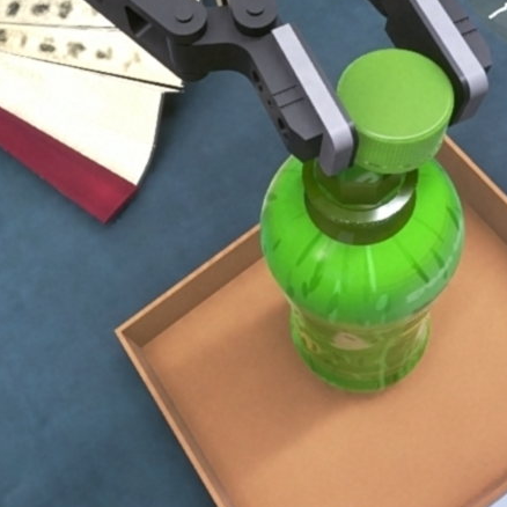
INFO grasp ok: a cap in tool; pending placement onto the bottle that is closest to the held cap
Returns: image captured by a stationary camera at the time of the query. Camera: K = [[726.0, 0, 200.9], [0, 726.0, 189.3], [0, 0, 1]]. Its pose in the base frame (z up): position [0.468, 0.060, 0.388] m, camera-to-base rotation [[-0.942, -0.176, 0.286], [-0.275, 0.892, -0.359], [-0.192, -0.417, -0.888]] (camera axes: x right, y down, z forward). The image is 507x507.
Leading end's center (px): [387, 125]
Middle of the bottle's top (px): [359, 149]
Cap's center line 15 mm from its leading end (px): [394, 94]
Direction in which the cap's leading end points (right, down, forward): [0.10, 0.46, 0.88]
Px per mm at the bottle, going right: 3.7
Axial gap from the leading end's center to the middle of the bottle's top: 3.4 mm
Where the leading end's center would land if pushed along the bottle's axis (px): [386, 131]
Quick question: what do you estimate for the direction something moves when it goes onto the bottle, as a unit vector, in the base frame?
[0.00, 0.00, -1.00]
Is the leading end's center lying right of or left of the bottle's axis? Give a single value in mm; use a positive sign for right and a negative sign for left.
7.3
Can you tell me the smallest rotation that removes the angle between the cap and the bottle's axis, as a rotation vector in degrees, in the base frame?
[-4, 5, 0]
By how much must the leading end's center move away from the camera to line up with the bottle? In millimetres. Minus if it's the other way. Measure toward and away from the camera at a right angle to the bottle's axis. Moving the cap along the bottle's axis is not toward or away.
-5.7
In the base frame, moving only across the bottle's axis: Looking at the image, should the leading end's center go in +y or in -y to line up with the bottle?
+y
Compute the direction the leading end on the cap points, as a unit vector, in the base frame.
[0.08, 0.06, -0.99]
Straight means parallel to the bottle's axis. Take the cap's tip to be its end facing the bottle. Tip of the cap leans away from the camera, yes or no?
No
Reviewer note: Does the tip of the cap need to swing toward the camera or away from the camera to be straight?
The tip needs to swing 3° away from the camera.
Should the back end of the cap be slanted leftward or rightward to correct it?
It should be slanted leftward.
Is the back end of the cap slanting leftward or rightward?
It slants rightward.
